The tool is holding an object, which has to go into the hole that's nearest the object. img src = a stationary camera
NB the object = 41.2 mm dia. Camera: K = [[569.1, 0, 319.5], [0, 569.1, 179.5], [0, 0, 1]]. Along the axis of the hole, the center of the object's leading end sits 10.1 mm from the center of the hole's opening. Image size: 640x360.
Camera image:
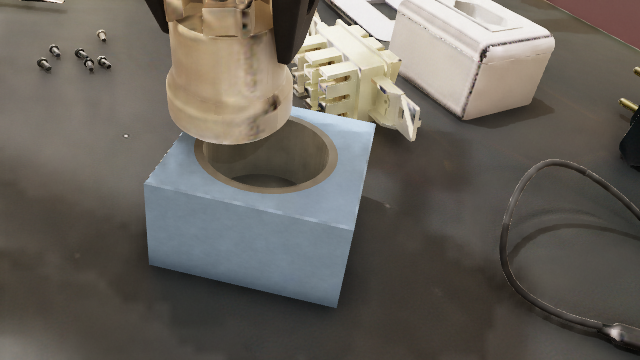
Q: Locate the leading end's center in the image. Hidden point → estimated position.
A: (231, 105)

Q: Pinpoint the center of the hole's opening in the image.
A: (267, 148)

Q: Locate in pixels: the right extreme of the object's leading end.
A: (292, 107)

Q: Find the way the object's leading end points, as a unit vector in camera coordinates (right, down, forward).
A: [-0.09, 0.70, 0.71]

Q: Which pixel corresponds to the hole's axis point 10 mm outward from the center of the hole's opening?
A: (269, 123)

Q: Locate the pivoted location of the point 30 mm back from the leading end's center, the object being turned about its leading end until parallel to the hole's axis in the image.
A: (234, 18)

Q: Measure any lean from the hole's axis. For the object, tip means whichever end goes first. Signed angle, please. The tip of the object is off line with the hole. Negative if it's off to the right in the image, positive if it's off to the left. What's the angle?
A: -3.0°

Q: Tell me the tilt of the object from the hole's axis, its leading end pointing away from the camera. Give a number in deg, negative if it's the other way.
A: 8.4

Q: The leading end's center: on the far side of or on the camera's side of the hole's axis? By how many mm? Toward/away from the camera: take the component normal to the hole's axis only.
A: Far side, 9.3 mm

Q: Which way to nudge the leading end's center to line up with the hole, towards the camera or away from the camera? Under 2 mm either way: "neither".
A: Towards
